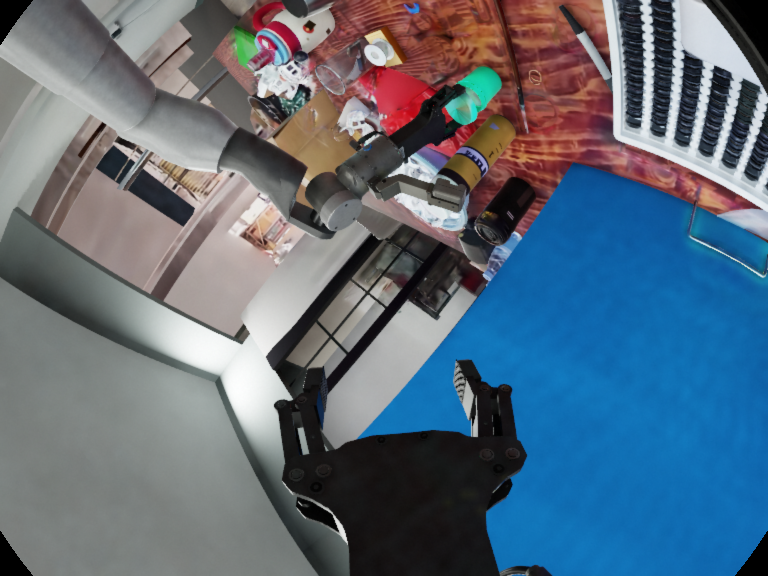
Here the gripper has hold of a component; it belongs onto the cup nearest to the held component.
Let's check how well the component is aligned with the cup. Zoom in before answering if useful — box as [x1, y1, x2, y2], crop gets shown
[430, 40, 530, 140]
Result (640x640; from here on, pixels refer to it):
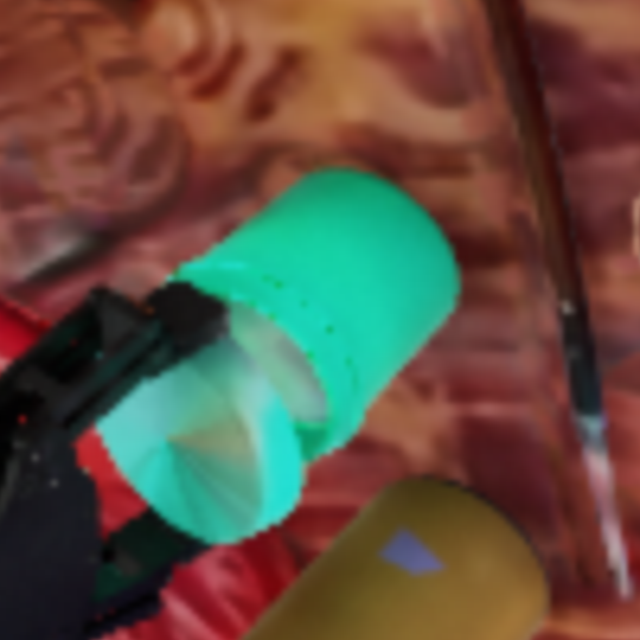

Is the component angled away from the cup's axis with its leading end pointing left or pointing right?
right

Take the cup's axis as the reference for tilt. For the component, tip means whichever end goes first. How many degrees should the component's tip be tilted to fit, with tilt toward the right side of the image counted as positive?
-12°

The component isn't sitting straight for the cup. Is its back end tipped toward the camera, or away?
Away

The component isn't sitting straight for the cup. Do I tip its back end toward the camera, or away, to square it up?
Toward

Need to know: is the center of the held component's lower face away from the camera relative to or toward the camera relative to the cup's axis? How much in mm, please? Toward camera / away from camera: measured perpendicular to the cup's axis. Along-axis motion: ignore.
Can't tell exactly from this view: somewhere between 3 mm toward and 9 mm away. I'd look again from closer, or from another side.

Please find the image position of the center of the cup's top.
(238, 377)

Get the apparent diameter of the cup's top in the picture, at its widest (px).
227

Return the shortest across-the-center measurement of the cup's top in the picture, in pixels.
138

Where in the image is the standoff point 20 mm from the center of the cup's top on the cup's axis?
(197, 417)

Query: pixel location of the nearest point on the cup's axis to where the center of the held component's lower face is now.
(209, 406)

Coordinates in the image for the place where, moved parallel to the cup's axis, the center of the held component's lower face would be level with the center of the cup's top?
(239, 385)

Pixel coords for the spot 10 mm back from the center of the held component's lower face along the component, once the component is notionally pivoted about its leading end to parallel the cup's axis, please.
(189, 434)
